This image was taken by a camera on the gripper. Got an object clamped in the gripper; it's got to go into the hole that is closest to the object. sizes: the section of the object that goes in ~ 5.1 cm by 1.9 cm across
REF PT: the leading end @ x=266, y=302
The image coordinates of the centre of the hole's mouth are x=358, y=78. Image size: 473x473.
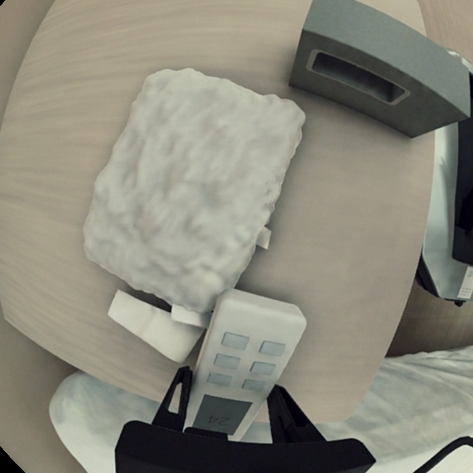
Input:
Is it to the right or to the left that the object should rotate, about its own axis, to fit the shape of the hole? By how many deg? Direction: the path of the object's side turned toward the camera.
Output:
left, 8°
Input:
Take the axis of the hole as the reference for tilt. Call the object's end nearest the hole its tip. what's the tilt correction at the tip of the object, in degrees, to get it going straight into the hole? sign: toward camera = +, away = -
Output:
+2°
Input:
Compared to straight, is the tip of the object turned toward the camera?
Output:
No
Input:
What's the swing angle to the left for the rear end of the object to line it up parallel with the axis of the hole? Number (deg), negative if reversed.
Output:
-2
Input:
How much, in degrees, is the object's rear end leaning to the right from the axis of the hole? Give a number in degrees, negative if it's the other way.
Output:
-2
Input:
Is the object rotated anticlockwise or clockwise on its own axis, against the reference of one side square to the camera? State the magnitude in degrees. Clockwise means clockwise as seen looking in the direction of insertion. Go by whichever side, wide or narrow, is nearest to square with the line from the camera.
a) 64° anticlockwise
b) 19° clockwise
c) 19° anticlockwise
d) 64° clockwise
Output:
b
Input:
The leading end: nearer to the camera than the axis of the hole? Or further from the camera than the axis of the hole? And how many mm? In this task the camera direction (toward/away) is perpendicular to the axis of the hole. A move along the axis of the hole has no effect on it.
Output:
further, 5 mm
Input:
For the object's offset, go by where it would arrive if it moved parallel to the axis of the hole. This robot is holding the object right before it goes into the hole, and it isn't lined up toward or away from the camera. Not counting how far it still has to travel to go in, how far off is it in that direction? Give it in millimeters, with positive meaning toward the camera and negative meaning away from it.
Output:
-5 mm
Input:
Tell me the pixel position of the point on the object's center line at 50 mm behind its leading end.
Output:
x=238, y=366
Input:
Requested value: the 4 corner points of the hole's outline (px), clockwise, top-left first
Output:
x=318, y=50, x=407, y=91, x=389, y=103, x=310, y=70
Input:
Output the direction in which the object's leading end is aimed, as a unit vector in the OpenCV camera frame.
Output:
[0.34, -0.94, -0.09]
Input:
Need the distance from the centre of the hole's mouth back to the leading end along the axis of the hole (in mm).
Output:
136 mm
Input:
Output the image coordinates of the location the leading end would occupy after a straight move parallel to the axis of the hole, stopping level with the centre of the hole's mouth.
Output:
x=336, y=77
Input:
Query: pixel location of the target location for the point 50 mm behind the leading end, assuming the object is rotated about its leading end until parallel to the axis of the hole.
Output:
x=241, y=366
